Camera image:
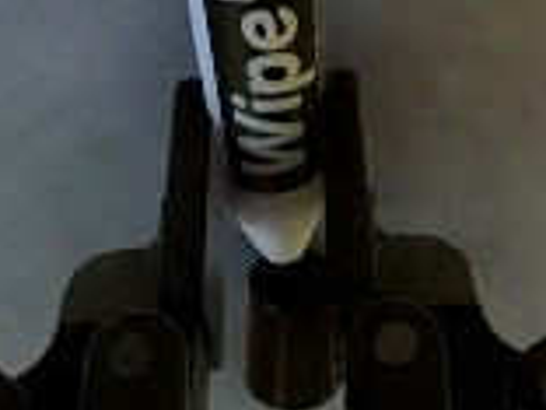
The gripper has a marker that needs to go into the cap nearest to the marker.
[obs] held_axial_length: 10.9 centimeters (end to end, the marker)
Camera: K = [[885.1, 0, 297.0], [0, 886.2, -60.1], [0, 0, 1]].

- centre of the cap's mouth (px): [292, 276]
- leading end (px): [282, 243]
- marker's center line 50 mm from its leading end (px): [261, 40]
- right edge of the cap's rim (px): [333, 276]
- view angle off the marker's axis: 34 deg
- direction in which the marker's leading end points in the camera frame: [0.05, 0.80, 0.60]
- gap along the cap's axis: 7.6 mm

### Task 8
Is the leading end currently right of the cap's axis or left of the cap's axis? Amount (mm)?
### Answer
left, 1.7 mm

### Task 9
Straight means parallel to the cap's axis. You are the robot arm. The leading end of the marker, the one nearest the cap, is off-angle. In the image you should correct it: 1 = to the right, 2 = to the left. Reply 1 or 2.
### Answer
2

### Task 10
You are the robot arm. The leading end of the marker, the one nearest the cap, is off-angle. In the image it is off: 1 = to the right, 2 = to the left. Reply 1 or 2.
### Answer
1

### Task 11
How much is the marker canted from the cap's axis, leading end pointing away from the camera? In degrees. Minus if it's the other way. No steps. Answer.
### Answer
15

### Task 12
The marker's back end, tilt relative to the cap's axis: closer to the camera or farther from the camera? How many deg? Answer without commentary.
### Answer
closer, 15 deg
